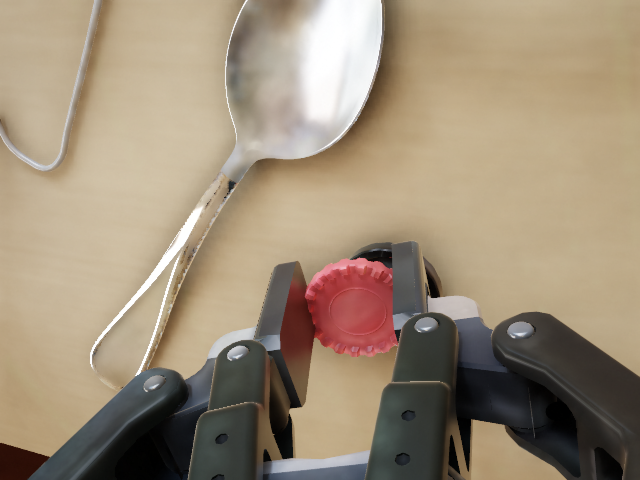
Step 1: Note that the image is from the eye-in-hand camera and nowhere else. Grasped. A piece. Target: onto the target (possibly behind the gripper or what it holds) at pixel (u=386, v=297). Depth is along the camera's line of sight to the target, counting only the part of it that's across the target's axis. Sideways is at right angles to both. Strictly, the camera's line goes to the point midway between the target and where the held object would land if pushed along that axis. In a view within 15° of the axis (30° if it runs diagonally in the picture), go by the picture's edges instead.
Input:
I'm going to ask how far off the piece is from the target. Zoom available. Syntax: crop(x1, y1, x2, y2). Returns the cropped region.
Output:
crop(230, 120, 490, 380)
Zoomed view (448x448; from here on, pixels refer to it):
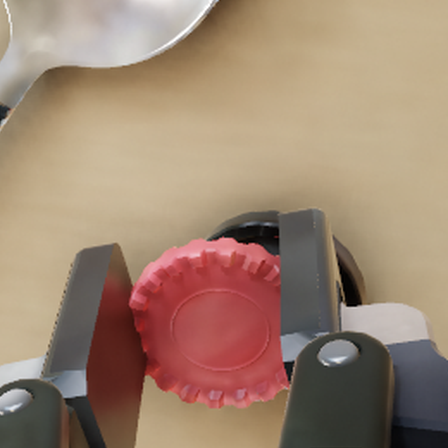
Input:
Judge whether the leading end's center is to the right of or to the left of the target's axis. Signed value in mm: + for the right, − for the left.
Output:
-6.5
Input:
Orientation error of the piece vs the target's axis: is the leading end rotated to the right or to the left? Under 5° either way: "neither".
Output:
Left
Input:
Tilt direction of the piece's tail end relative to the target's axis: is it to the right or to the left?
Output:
Right
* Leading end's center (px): (221, 316)
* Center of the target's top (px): (269, 305)
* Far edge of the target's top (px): (235, 370)
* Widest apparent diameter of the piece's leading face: 188 px
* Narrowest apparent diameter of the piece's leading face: 154 px
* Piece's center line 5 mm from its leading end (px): (219, 334)
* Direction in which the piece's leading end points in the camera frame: [0.11, -0.48, 0.87]
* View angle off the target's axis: 33.6°
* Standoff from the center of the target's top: 7.5 mm
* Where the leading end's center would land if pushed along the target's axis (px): (233, 295)
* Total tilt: 13.4°
